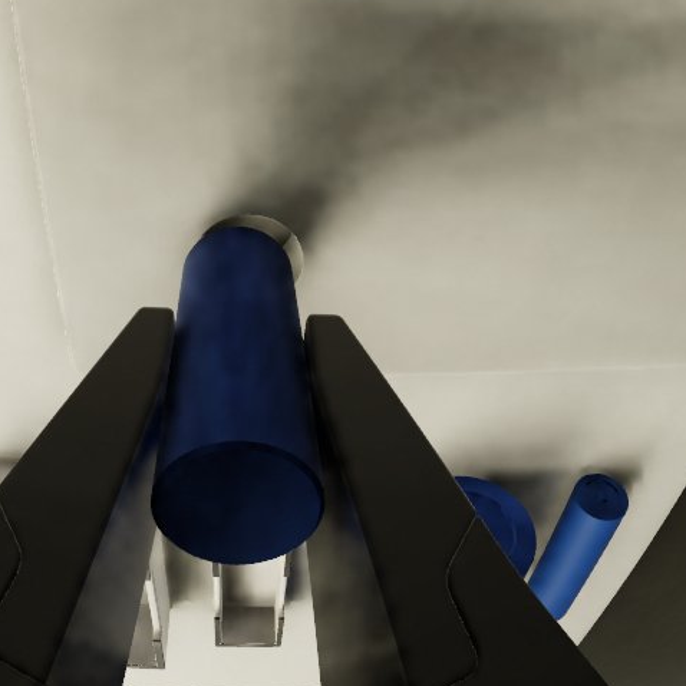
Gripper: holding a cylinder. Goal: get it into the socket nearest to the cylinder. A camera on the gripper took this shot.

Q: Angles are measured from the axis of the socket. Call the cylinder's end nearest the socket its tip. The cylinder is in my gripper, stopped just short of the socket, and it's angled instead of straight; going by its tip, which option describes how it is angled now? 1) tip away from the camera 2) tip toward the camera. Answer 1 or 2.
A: 1
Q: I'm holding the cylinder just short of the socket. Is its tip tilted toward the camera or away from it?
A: Away from the camera.
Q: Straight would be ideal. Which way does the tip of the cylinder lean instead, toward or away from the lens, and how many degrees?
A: Away from the lens, 8°
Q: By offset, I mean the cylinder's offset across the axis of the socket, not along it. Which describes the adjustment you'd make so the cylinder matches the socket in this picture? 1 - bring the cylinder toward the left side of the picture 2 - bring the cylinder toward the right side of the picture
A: 2
